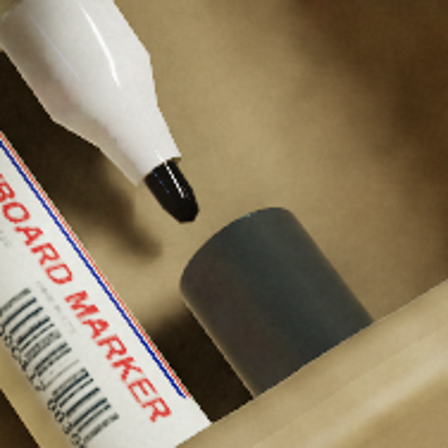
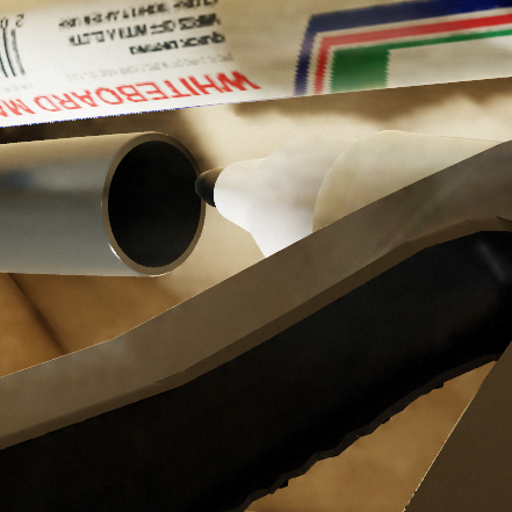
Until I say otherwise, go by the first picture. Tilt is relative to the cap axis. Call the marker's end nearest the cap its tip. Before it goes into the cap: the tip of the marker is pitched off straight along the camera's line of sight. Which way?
Away from the lens
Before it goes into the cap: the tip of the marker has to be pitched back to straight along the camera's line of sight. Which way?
Toward the lens
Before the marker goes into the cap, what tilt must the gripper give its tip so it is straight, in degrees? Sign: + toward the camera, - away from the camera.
+15°
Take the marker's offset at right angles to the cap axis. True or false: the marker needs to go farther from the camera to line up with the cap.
False
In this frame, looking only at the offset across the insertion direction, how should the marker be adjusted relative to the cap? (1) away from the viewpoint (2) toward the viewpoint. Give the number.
2
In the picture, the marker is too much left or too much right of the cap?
Too much left
